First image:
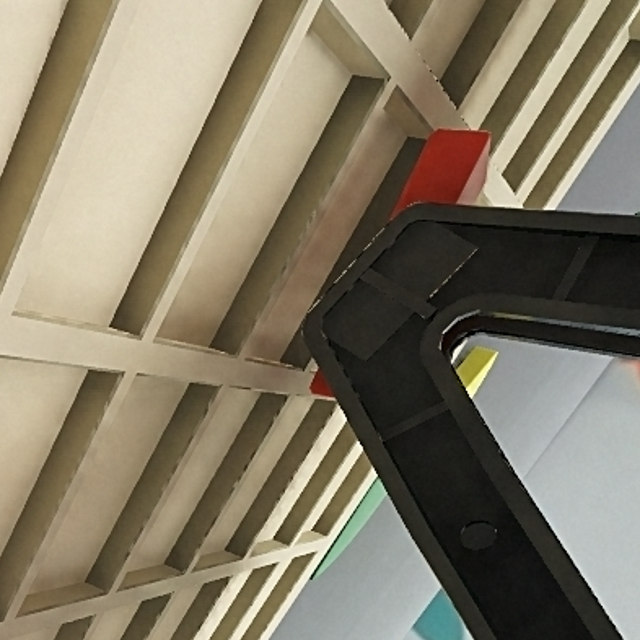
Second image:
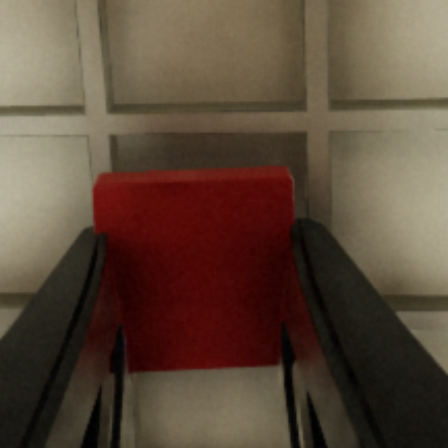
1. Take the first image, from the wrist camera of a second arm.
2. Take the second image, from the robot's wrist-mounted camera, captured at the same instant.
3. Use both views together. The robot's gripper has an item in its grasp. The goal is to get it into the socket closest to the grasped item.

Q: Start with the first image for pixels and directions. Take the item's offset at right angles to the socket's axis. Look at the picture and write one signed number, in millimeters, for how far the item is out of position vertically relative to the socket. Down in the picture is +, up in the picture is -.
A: +2 mm

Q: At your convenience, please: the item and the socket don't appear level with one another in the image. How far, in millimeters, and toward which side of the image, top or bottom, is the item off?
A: Toward the bottom, 2 mm

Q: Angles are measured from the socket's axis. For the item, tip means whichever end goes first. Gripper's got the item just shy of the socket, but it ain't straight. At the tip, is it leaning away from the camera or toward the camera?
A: Toward

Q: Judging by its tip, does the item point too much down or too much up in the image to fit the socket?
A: down

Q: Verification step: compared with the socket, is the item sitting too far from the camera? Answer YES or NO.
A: NO

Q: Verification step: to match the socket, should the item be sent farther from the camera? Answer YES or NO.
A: YES
